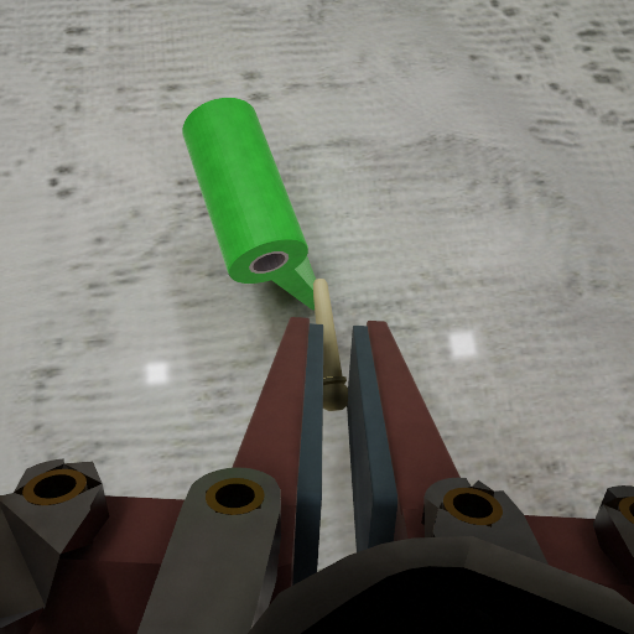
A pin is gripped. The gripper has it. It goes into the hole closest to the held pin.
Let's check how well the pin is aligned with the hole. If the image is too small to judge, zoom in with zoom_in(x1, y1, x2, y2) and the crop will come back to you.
zoom_in(170, 180, 460, 470)
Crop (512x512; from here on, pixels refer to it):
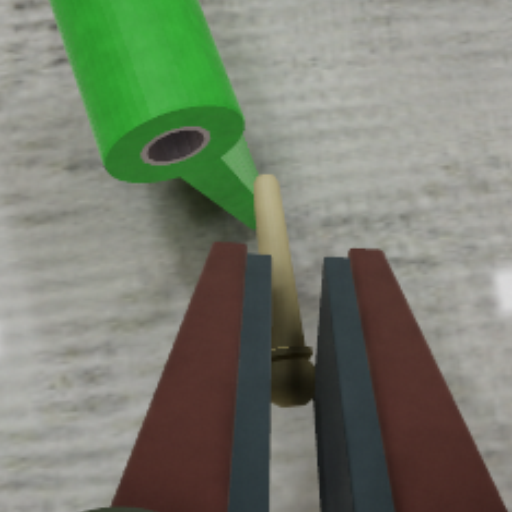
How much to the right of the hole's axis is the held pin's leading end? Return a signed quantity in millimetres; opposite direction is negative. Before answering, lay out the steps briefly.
Leading end at (265, 176), hole at (175, 146)
Gap along the axis ≈ 10.4 mm
Pushed straight in, it lands at (239, 110)
Its miss has a component of 71.9 px to the right
Scale that way ≈ 7.39 px/mm
Offset = 71.9 / 7.39 = 9.7 mm
Answer: 9.7
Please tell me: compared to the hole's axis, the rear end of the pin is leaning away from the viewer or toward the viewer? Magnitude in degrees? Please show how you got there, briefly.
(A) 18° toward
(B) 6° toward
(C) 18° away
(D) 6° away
If it were straight, the pin would be seen about 67° from end-on
It's seen about 73° from end-on
Its rear end leans 73 - 67 = 6° away from the viewer, so its leading end points toward the viewer
Answer: D
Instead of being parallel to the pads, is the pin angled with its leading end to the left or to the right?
Left
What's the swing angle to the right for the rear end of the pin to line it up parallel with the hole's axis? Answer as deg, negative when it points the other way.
13
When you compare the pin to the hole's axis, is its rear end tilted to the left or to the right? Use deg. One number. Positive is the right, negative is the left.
-13
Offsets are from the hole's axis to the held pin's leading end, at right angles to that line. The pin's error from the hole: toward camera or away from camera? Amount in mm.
Toward camera, 3.4 mm.
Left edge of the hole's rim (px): (147, 156)
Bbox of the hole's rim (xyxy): [147, 130, 203, 161]
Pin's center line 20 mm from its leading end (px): (283, 327)
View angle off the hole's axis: 64°
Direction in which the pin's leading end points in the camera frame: [-0.12, -0.97, 0.23]
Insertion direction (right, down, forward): [-0.33, -0.88, 0.34]
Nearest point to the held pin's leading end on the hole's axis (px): (199, 211)
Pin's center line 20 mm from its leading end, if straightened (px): (318, 315)
